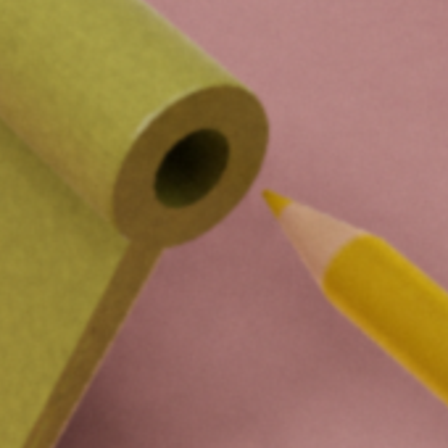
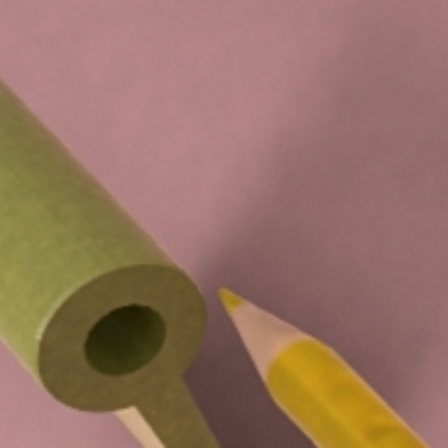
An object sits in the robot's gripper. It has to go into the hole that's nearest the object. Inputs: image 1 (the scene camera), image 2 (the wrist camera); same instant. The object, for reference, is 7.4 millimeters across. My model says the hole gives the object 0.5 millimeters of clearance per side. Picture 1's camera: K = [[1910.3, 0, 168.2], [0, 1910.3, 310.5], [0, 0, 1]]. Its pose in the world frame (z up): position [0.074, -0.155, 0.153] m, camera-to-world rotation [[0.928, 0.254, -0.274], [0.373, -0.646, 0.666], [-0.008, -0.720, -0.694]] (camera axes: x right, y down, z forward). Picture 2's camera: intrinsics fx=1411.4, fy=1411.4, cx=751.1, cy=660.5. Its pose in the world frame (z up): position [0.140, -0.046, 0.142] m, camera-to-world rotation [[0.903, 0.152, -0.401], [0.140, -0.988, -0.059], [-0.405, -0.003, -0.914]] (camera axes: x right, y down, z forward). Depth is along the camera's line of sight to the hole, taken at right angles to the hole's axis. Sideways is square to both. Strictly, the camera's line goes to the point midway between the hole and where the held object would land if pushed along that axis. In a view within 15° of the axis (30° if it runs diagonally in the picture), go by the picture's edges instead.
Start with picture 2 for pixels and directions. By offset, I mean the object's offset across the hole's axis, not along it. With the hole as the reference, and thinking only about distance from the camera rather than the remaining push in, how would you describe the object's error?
Further from the camera than the target
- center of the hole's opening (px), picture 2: [125, 340]
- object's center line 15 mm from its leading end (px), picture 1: [366, 279]
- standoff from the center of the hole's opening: 0 mm
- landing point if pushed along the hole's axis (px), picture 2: [219, 289]
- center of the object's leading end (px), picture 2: [221, 291]
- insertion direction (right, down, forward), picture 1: [-0.57, -0.57, 0.59]
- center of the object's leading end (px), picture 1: [264, 192]
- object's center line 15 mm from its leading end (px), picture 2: [309, 381]
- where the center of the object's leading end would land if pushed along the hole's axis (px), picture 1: [262, 190]
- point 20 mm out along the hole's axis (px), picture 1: [329, 293]
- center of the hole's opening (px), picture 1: [192, 168]
